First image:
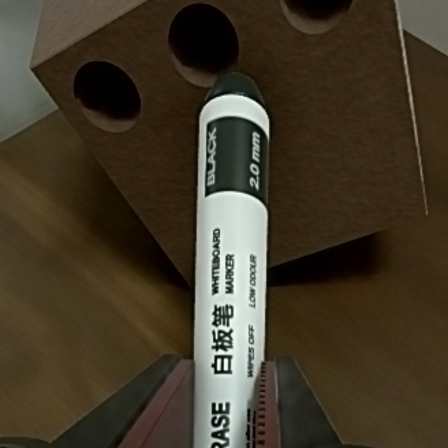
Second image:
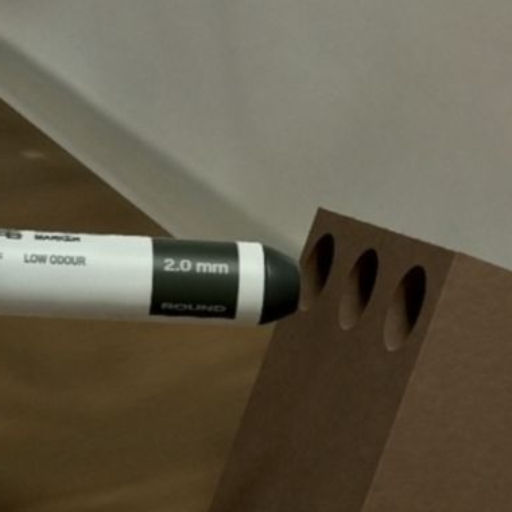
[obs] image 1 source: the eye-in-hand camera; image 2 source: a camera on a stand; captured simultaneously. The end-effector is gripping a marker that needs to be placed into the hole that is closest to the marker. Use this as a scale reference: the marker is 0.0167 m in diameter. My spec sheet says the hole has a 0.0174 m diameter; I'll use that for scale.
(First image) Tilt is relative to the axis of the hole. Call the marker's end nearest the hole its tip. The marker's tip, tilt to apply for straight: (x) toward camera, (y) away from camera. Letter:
y

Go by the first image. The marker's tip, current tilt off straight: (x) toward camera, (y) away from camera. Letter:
x

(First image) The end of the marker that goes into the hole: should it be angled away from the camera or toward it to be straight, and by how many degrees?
Away from the camera, 19°

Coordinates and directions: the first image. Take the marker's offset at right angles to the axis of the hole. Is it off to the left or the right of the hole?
right

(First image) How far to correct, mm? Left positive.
8.1 mm

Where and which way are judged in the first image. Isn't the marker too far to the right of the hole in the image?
Yes
